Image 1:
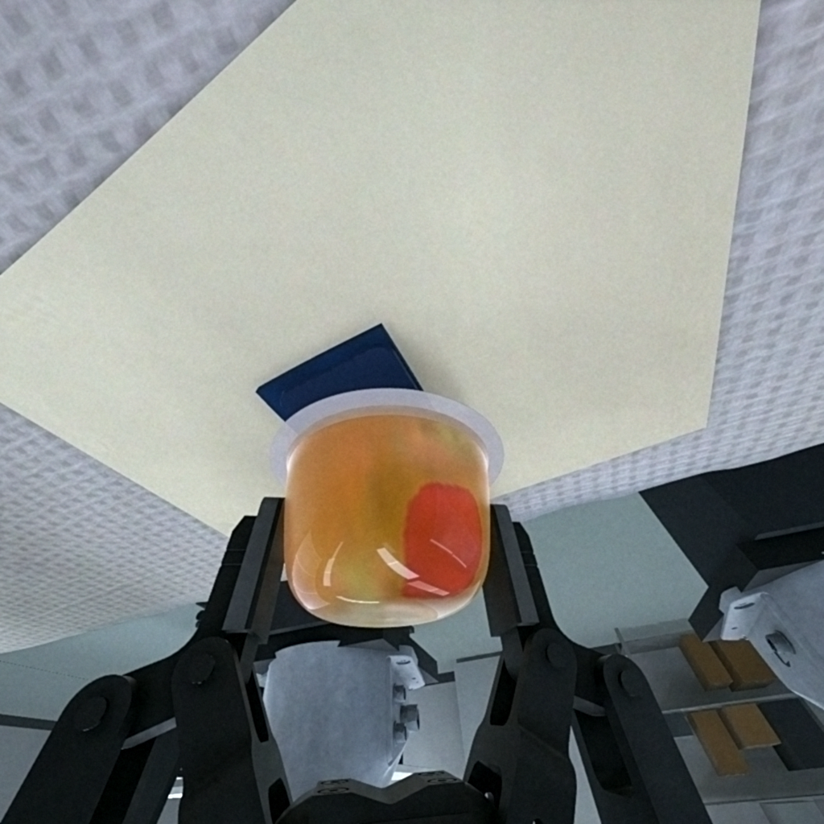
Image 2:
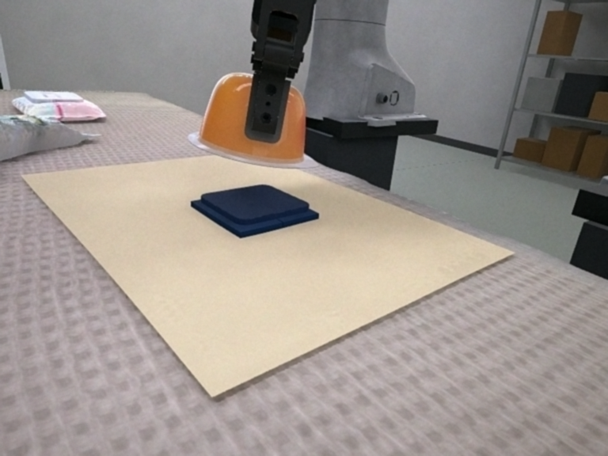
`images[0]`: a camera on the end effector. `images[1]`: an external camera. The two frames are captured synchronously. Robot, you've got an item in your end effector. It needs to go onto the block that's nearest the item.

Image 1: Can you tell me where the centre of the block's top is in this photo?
(365, 420)
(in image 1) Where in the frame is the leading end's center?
(387, 473)
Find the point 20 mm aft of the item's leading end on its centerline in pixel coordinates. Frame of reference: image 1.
(386, 523)
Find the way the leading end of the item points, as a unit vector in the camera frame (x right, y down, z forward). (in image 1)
[-0.04, -0.73, 0.68]
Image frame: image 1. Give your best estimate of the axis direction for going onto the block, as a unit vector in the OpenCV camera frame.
[-0.05, -0.62, 0.78]
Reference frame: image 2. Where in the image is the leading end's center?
(254, 150)
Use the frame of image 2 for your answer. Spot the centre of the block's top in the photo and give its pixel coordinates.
(255, 199)
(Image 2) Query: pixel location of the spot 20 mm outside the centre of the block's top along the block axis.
(256, 172)
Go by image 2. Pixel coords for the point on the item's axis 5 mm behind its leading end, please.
(256, 143)
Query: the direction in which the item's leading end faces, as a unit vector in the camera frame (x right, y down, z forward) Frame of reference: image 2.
[-0.22, 0.91, 0.35]
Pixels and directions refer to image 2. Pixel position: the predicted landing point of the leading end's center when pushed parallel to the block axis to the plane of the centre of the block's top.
(253, 194)
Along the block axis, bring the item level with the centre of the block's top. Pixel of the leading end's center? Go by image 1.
(387, 419)
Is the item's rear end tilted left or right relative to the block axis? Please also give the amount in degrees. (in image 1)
0 degrees
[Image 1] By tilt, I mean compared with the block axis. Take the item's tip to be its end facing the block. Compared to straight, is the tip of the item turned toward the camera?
Yes
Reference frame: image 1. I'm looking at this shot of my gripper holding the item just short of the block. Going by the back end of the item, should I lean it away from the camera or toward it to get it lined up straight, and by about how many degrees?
Toward the camera, 8°
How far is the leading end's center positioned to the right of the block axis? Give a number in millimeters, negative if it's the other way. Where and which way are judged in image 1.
10.6
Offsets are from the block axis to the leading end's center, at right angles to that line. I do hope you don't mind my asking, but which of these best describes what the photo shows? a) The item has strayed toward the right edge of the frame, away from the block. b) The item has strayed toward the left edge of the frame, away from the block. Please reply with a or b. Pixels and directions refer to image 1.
a
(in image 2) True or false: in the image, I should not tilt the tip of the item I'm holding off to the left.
True
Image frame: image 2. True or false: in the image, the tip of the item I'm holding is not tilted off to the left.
False
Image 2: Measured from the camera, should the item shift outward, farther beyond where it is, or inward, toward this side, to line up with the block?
Inward
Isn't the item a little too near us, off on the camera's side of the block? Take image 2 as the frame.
No
